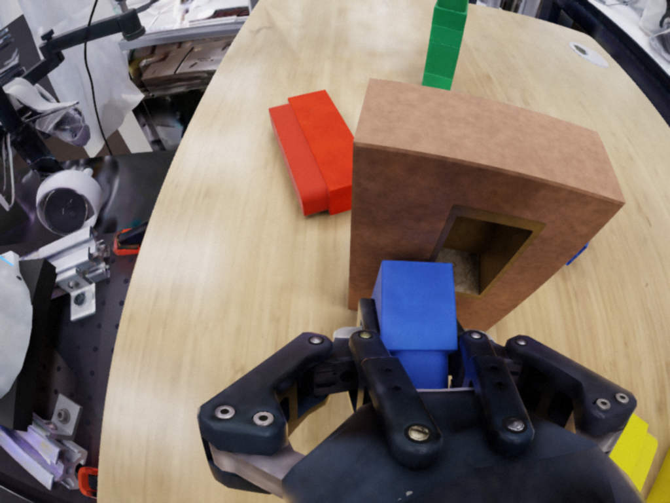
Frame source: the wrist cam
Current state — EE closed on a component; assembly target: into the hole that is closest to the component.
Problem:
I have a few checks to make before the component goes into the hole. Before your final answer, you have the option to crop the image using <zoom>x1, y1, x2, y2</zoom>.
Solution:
<zoom>310, 140, 640, 470</zoom>
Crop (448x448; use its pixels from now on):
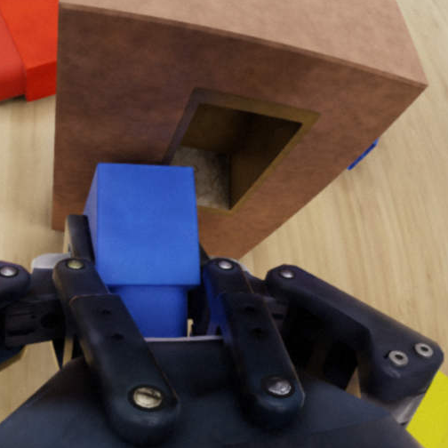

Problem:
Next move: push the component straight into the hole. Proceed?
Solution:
Not yet. Swing the component's tail end 7° to the left and 6° nearer to the camera, pivoting on its leading end. Move the component 31 mm to the right and 20 mm nearer to the camera. Then guide it straight in.

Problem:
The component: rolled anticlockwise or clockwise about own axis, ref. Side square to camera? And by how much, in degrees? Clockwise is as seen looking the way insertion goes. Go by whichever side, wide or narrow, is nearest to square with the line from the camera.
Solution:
11° clockwise

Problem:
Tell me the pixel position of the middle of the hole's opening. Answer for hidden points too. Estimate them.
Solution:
[218, 166]

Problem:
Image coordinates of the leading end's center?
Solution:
[129, 198]

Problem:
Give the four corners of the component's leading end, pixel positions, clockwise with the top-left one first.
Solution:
[97, 162], [194, 166], [150, 223], [80, 221]

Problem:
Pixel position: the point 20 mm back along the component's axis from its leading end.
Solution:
[129, 250]

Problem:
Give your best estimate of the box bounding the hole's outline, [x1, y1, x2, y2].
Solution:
[152, 102, 304, 210]

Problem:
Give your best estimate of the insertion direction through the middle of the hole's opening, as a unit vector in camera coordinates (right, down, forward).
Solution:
[0.20, -0.85, 0.48]

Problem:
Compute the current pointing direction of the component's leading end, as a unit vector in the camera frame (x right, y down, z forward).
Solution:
[0.06, -0.90, 0.43]

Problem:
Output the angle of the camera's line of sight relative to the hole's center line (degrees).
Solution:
61

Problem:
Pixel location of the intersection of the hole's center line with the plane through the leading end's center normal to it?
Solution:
[218, 178]

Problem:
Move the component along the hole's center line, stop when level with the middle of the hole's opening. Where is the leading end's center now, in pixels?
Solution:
[130, 187]
